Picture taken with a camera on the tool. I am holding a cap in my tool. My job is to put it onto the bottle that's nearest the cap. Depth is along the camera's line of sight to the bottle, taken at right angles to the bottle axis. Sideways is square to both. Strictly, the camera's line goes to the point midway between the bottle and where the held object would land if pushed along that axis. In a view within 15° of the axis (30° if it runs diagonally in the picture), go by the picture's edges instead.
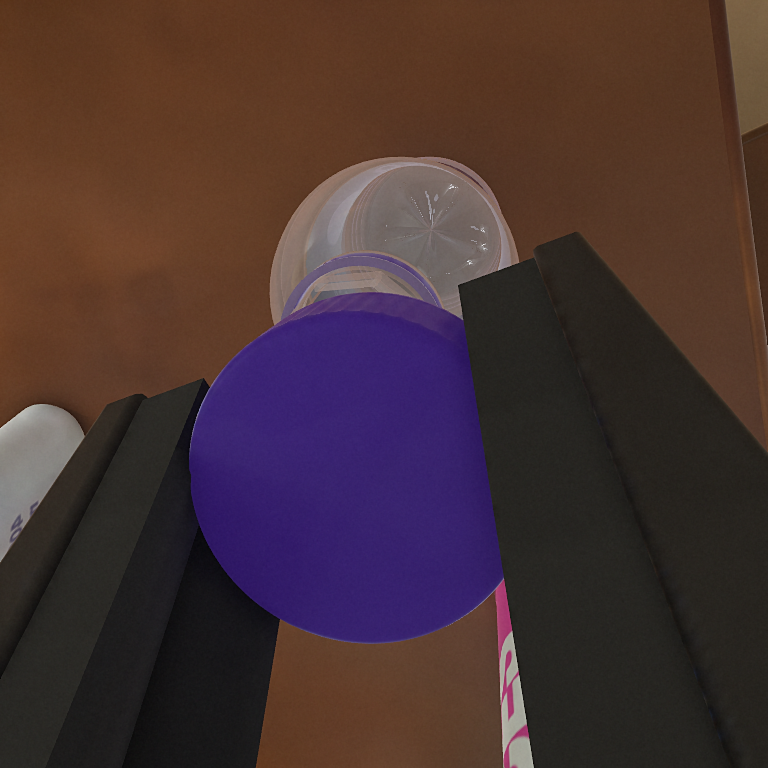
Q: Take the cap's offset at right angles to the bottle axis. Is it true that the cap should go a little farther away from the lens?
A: Yes

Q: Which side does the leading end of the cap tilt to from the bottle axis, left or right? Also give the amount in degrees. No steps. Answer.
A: 4° right

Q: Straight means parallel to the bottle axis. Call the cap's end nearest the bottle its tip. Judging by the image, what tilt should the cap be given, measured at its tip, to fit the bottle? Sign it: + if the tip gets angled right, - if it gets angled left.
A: -4°

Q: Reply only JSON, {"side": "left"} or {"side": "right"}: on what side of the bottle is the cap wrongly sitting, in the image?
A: {"side": "right"}

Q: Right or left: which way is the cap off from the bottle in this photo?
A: It's off to the right.

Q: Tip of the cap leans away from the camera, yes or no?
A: Yes

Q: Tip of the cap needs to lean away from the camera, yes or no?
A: No

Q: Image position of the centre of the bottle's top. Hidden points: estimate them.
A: (353, 353)

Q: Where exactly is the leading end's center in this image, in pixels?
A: (375, 448)

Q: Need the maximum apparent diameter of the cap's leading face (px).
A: 313

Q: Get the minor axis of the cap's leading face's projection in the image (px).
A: 292

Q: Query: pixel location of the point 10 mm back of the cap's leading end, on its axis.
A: (356, 483)

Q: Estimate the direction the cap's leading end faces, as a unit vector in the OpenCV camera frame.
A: [0.16, -0.23, 0.96]

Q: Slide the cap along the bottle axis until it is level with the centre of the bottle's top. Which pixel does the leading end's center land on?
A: (414, 335)
